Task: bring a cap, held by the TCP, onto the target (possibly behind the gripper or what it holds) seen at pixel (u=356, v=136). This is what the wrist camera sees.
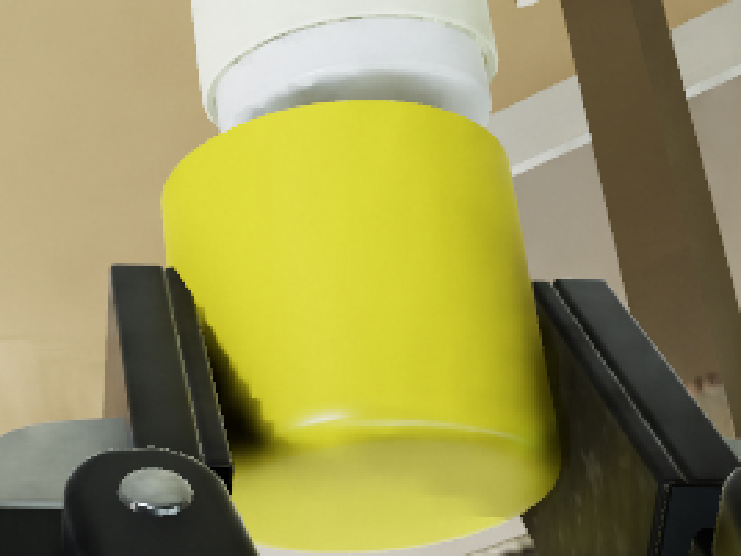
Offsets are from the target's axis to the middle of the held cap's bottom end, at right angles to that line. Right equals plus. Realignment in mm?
3 mm

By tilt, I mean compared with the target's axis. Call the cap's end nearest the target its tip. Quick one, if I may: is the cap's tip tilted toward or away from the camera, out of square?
Away

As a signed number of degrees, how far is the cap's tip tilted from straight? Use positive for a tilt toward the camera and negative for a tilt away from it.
-4°

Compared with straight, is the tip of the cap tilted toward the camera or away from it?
The tip is tilted 4° away from the camera.
